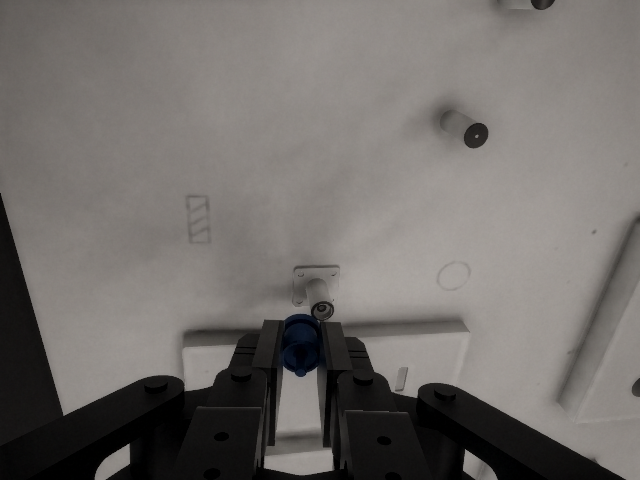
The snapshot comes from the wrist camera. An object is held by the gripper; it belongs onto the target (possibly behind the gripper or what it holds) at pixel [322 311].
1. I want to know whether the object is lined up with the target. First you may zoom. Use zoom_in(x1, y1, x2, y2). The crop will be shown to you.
zoom_in(220, 270, 360, 410)
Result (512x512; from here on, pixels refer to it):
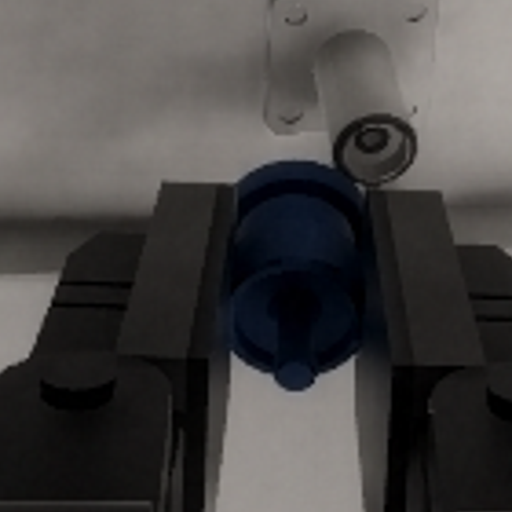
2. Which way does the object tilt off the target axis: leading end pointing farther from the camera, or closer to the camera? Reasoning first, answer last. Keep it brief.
Leading end at (295, 219)
20 mm back along its center line: (292, 358)
If it were straight, that would be at (323, 368)
The difference has a component of 15.8 px closer to the camera
At about 8.6 px/mm, that's 15.8 / 8.6 = 1.8 mm
Its back end leans asin(1.8 / 20) = 5° that way, so its leading end points farther from the camera
Final answer: Farther
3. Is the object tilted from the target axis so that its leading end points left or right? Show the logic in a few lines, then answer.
Leading end at (295, 219)
20 mm back along its center line: (292, 358)
If it were straight, that would be at (323, 368)
The difference has a component of 27.6 px left
At about 11.7 px/mm, that's 27.6 / 11.7 = 2.4 mm
Its back end leans asin(2.4 / 20) = 7° that way, so its leading end points right
Final answer: Right
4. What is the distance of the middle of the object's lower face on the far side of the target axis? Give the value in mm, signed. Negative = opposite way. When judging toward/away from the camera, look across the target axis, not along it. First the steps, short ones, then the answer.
Leading end at (295, 219), target at (376, 153)
Gap along the axis ≈ 1.9 mm
Pushed straight on, it lands at (293, 207)
Its miss has a component of 33.9 px farther from the camera
Scale that way ≈ 8.12 px/mm
Offset = 33.9 / 8.12 = 4.2 mm
Final answer: 4.2
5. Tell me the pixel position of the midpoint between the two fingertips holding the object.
(296, 319)
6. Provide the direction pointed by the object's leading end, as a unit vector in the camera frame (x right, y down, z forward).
[-0.02, -0.41, 0.91]
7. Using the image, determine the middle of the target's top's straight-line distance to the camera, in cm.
16.1 cm
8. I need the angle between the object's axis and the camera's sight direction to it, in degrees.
36
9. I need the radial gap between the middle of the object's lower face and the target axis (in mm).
9.9
